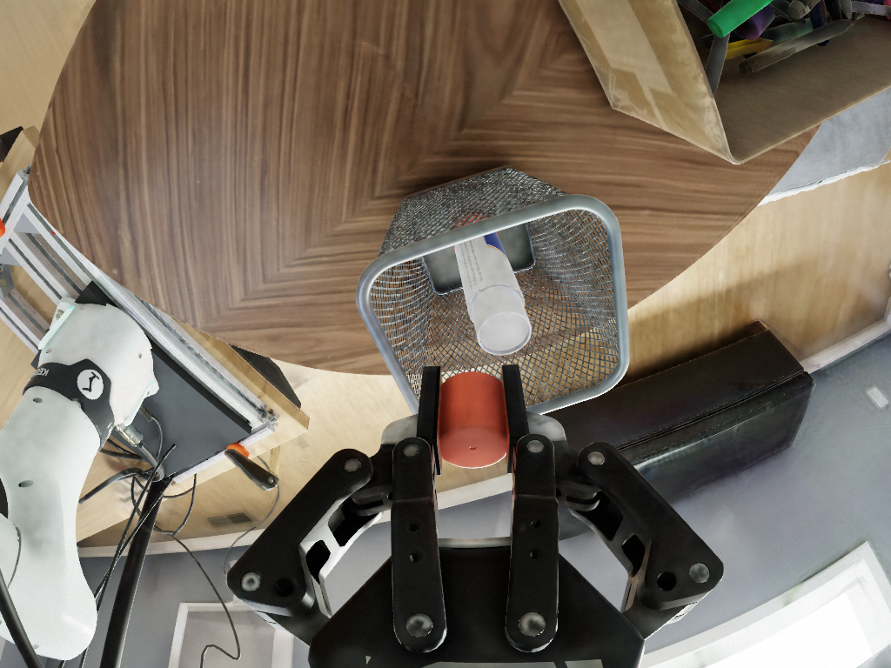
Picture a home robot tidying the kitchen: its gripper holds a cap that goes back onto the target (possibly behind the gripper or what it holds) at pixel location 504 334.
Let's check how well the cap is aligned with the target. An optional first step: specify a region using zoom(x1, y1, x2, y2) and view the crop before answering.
zoom(330, 270, 560, 500)
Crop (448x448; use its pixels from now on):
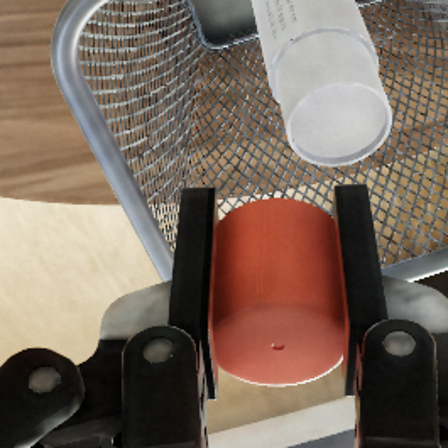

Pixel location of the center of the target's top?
(339, 125)

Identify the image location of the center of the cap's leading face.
(276, 245)

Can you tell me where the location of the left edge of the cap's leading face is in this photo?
(212, 254)

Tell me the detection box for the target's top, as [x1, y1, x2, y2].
[287, 81, 392, 166]

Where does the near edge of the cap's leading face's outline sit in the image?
(263, 197)

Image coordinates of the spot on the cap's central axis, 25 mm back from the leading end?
(278, 343)

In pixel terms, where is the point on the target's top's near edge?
(331, 83)

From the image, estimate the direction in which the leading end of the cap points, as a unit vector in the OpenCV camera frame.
[0.03, -0.62, 0.79]

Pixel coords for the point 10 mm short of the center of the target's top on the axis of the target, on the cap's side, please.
(348, 155)

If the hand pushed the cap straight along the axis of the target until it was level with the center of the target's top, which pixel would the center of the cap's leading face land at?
(264, 174)

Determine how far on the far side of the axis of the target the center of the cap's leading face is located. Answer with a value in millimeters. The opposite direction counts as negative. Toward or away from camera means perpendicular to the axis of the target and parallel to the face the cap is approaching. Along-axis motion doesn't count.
9

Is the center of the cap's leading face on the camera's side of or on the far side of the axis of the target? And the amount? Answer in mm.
far side, 9 mm

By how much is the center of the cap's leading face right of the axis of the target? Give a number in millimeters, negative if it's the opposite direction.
-18

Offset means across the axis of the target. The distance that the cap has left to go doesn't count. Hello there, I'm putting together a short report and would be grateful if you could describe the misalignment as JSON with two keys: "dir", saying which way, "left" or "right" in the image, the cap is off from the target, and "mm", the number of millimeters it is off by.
{"dir": "left", "mm": 18}
